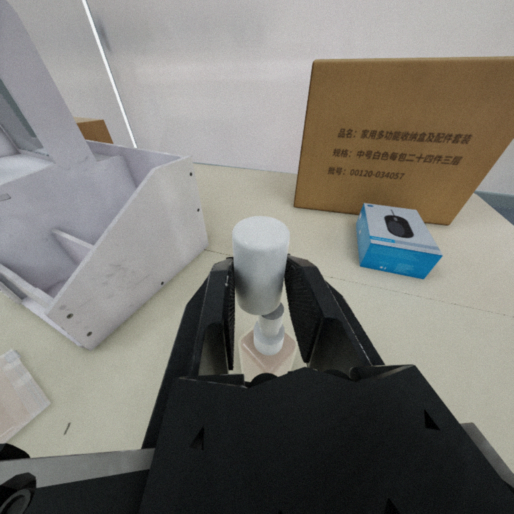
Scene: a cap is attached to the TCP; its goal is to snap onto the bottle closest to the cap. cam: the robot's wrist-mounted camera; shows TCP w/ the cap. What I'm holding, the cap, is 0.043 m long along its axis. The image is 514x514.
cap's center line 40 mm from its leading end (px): (260, 234)
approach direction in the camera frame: [0.00, 0.75, 0.66]
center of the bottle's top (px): (271, 307)
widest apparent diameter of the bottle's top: 26 px
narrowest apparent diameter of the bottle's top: 22 px
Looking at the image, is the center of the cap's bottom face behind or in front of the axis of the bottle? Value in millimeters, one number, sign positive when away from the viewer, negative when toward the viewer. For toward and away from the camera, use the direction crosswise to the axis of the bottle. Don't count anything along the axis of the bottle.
+1.4
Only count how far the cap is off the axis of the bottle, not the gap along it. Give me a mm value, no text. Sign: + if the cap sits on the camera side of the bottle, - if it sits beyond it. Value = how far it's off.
-1.4
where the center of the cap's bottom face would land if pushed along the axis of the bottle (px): (258, 304)
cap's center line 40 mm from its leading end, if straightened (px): (259, 233)
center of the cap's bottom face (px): (258, 296)
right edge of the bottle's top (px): (284, 308)
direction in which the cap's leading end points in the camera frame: [-0.02, 0.75, 0.66]
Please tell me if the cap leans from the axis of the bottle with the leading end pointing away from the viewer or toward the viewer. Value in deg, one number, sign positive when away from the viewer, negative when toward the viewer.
0
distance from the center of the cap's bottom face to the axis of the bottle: 7.3 mm
